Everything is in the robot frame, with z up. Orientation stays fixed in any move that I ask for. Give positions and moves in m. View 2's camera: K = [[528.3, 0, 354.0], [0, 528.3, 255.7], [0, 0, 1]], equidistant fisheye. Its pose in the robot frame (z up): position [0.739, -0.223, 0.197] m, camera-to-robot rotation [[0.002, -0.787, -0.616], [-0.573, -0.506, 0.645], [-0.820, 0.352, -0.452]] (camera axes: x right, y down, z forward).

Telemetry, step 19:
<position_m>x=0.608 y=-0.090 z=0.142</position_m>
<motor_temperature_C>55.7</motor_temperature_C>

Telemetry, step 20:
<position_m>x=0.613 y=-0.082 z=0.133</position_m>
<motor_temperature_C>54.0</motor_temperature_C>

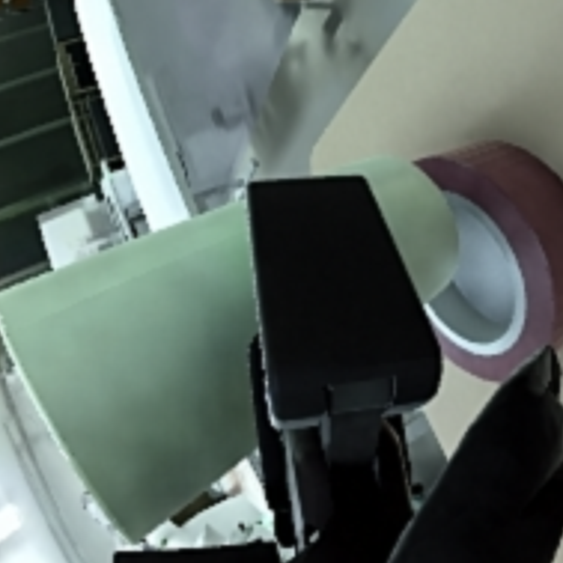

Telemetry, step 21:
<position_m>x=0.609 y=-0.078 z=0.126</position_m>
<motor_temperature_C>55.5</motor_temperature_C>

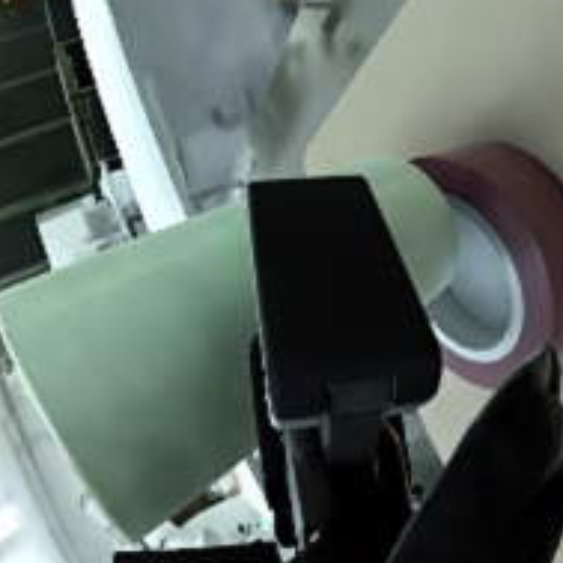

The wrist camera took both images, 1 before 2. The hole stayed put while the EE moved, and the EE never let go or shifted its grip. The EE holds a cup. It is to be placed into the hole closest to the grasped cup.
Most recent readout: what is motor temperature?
55.5 C
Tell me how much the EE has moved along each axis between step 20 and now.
x=-0.004 y=0.004 z=-0.007
